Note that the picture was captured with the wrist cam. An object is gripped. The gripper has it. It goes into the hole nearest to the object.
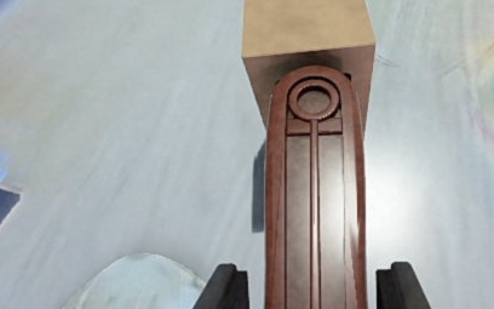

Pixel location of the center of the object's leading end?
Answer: (314, 72)
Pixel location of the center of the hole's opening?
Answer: (313, 85)
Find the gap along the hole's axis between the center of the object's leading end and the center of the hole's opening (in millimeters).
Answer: 4.6 mm
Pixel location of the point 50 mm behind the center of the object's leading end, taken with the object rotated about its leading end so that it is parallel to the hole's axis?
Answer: (331, 222)
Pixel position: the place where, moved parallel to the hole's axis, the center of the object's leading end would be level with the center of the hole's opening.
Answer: (313, 63)
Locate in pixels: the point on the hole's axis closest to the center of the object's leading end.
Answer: (314, 95)
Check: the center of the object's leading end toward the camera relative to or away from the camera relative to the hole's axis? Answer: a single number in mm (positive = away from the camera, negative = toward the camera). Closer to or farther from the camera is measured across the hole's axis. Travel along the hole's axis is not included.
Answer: -13.5
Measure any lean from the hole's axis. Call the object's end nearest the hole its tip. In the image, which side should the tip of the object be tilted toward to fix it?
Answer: Left
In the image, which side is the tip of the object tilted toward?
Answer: Right
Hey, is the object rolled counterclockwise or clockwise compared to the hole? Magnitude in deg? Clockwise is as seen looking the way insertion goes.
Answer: 0°
